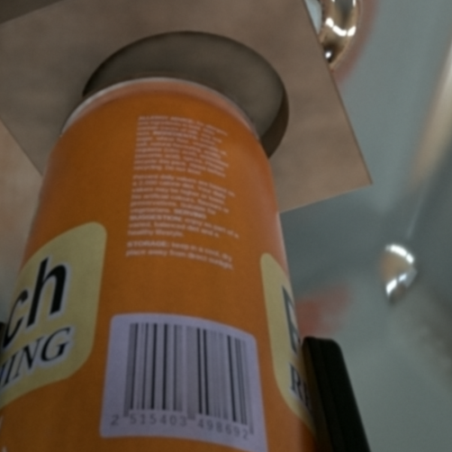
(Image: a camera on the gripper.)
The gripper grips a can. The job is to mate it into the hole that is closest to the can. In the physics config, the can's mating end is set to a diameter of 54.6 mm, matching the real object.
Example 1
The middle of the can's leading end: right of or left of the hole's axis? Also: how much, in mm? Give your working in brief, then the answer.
Leading end at (160, 152), hole at (184, 119)
Gap along the axis ≈ 5.3 mm
Pushed straight in, it lands at (160, 138)
Its miss has a component of 24.6 px left
Scale that way ≈ 3.73 px/mm
Offset = 24.6 / 3.73 = 6.6 mm
Final answer: left, 6.6 mm
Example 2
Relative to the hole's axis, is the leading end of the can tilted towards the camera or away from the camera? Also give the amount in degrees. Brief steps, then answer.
If it were straight, the can would be seen about 44° from end-on
It's seen about 43° from end-on
Its back end leans 44 - 43 = 1° towards the camera, so its leading end points away from the camera
Final answer: away, 1°
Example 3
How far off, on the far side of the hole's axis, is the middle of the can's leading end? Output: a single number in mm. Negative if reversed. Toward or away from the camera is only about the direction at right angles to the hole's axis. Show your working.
Leading end at (160, 152), hole at (184, 119)
Gap along the axis ≈ 5.3 mm
Pushed straight in, it lands at (160, 138)
Its miss has a component of 18.6 px away from the camera
Scale that way ≈ 2.85 px/mm
Offset = 18.6 / 2.85 = 6.5 mm
Final answer: +6.5
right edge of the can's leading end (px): (260, 151)
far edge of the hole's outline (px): (184, 194)
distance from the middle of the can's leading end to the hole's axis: 9.3 mm
